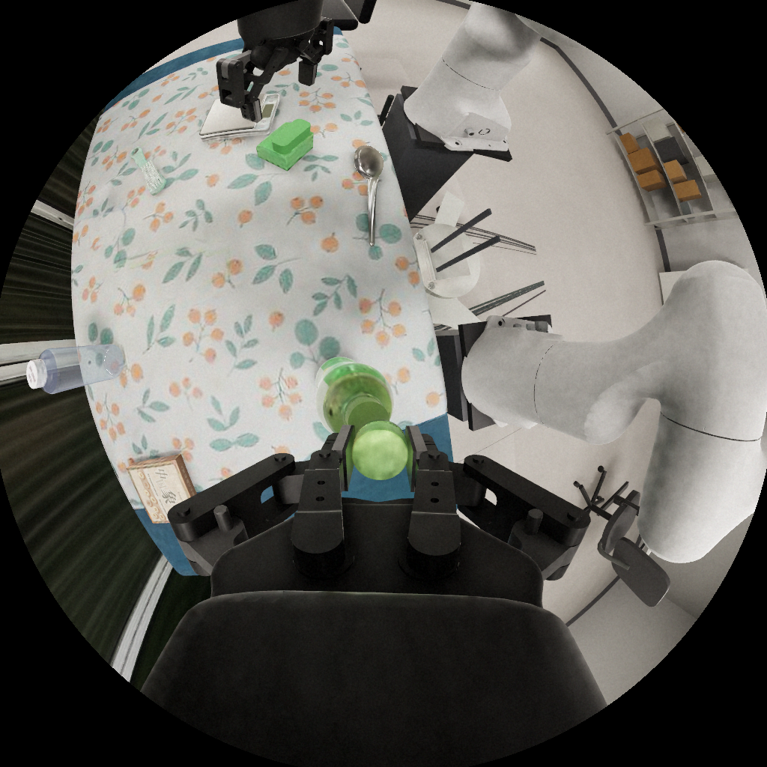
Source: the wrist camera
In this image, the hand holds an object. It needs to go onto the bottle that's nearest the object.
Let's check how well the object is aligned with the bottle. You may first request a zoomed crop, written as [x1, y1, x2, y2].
[300, 380, 440, 520]
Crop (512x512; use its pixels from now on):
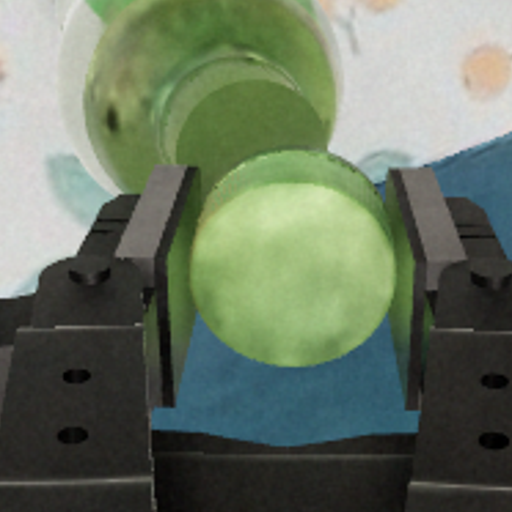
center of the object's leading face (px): (294, 236)
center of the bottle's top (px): (252, 155)
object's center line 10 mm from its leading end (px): (292, 260)
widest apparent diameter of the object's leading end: 193 px
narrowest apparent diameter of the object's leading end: 176 px
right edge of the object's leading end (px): (390, 236)
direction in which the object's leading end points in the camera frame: [0.01, -0.15, 0.99]
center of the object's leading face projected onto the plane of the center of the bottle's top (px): (280, 215)
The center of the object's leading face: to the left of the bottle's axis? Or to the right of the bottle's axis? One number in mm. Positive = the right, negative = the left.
5
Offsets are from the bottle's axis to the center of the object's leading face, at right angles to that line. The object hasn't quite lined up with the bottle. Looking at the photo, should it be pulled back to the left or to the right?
It should be pulled back to the left.
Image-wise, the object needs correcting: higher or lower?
Higher
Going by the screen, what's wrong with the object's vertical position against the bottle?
It's low
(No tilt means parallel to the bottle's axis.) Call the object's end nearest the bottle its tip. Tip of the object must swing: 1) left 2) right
1
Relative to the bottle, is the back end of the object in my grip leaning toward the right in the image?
No
